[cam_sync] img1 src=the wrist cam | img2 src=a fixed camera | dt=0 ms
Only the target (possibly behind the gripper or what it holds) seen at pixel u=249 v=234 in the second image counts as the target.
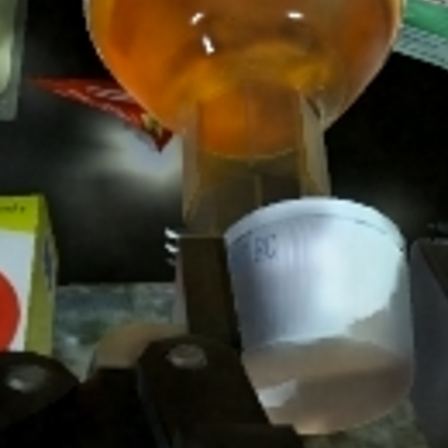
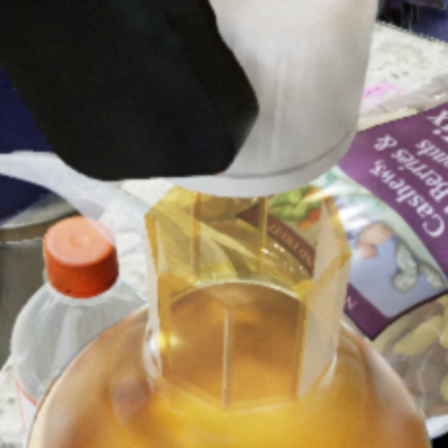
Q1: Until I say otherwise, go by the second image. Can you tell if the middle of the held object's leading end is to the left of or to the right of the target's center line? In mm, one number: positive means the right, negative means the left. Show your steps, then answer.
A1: Leading end at [231, 99], target at [249, 234]
Gap along the axis ≈ 13.7 mm
Pushed straight on, it lands at [228, 182]
Its miss has a component of 23.6 px to the left
Scale that way ≈ 8.14 px/mm
Offset = 23.6 / 8.14 = 2.9 mm
Final answer: -2.9
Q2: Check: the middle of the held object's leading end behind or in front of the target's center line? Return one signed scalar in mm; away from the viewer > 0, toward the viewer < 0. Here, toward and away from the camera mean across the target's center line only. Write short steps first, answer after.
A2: The second image: leading end at [231, 99], target at [249, 234]
The first image: leading end at [310, 259], target at [257, 216]
Let g be the gap along the axis, d the offset away from the second image's camera, and s the offset to the right in the second image
s ≈ -2.9 mm
In the second image it looks 15.5 mm out along the axis: 0.68 g + 0.73 d + 0.01 s = 15.5
In the first image it looks 7.8 mm across the axis (right is positive): 0.98 d + 0.18 s = 7.8
Solving: g = 13.7 mm, d = 8.5 mm
Final answer: 8.5
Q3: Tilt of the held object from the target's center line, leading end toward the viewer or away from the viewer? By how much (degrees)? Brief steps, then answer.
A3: If it were straight, the held object would be seen about 49° from end-on
It's seen about 47° from end-on
Its back end leans 49 - 47 = 2° toward the viewer, so its leading end points away from the viewer
Final answer: away, 2°
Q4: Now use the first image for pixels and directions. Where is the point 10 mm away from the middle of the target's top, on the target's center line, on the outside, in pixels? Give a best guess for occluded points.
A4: [261, 261]
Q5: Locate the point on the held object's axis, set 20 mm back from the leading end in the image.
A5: [316, 366]
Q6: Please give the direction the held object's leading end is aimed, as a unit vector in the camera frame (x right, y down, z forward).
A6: [0.04, -0.82, 0.57]
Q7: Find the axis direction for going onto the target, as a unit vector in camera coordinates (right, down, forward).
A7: [0.00, -0.80, 0.59]
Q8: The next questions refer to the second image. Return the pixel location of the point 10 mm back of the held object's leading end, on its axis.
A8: [235, 31]
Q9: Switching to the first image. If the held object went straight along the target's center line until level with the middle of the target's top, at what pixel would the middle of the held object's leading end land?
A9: [302, 195]
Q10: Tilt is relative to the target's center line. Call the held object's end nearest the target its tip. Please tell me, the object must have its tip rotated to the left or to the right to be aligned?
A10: To the left.
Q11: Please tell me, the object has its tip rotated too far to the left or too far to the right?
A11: Too far to the right.
